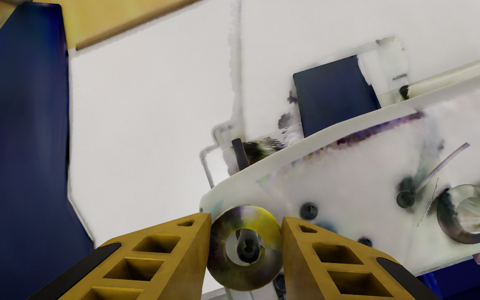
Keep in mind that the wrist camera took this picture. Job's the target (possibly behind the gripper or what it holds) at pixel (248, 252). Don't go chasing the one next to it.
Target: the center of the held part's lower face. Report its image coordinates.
(244, 244)
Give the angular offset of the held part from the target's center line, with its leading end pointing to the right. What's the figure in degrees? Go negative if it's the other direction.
0
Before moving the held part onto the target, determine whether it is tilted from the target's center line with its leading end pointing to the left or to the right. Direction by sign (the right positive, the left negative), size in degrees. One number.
0
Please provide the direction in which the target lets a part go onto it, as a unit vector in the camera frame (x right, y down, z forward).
[0.05, 0.04, 1.00]
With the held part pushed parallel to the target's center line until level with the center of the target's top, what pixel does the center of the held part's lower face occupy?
(244, 242)
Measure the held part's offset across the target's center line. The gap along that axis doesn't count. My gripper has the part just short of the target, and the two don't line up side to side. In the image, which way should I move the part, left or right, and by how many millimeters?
Right, 2 mm
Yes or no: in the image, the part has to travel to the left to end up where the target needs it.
No
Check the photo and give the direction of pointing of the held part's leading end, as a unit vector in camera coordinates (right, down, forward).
[0.05, 0.05, 1.00]
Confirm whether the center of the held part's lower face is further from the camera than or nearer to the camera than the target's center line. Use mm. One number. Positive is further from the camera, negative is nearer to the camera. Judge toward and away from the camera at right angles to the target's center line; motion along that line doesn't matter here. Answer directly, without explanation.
-4
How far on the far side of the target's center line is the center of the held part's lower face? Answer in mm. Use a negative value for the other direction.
-4
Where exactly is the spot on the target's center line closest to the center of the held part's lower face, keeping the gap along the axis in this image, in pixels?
(248, 254)
